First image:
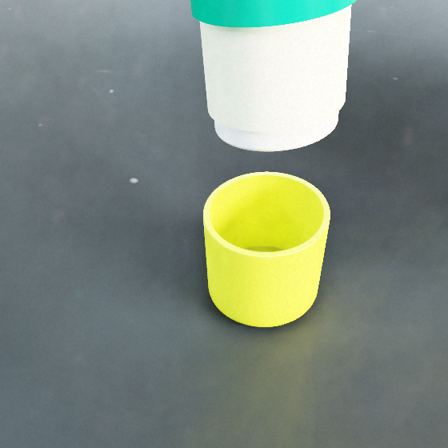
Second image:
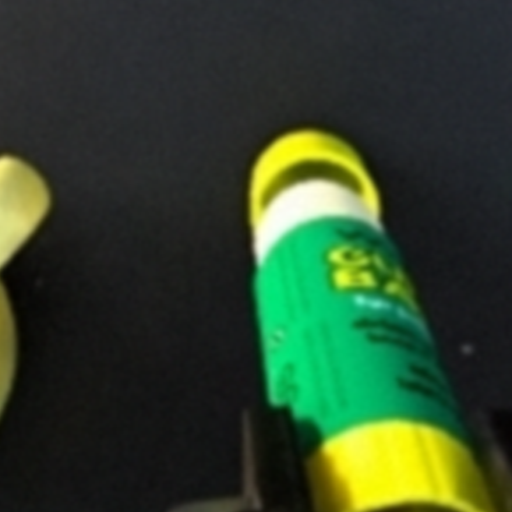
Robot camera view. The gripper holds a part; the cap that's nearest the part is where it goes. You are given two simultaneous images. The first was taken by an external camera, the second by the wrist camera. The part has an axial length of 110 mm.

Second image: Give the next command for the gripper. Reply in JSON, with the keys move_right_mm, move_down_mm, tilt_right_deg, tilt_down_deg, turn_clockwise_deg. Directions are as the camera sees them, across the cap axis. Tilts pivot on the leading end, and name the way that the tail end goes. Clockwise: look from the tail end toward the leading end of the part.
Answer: {"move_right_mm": 1.1, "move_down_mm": 2.7, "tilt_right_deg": -4, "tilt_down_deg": -10, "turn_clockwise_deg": 0}
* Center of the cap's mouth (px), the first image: (265, 211)
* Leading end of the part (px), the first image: (275, 124)
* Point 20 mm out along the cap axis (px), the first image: (269, 142)
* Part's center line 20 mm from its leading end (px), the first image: (273, 22)
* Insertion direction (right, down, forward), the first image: [0.10, 0.63, 0.77]
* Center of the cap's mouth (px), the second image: (315, 214)
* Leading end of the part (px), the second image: (316, 232)
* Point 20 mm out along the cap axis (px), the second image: (319, 236)
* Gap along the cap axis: 26 mm
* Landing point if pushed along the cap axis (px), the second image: (311, 203)
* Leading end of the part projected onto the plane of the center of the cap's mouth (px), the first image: (269, 218)
